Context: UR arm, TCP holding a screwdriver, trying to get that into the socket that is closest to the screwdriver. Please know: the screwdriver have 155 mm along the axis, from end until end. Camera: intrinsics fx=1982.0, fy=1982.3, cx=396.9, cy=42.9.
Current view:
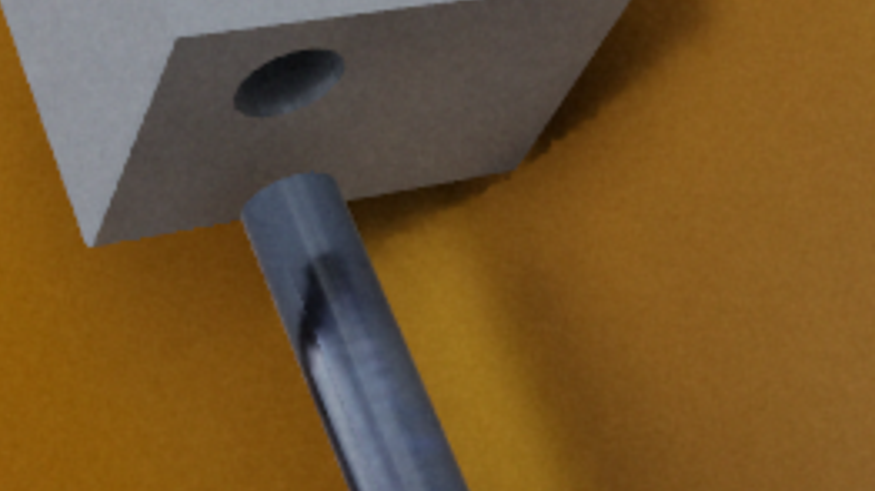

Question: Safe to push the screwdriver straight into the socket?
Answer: Not yet. Shift the screwdriver 3.3 mm right and 2.5 mm to the far side. Then guide it straight in.
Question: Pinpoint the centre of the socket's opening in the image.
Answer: (289, 83)
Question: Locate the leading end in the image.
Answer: (288, 200)
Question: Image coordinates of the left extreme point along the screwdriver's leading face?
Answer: (240, 220)
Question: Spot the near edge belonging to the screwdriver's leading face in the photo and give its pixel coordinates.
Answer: (279, 179)
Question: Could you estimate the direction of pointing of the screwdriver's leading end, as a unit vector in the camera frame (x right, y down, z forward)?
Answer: [-0.37, -0.80, 0.48]
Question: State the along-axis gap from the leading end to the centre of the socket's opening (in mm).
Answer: 9.8 mm
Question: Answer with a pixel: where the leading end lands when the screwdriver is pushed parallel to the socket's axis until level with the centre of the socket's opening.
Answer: (241, 85)
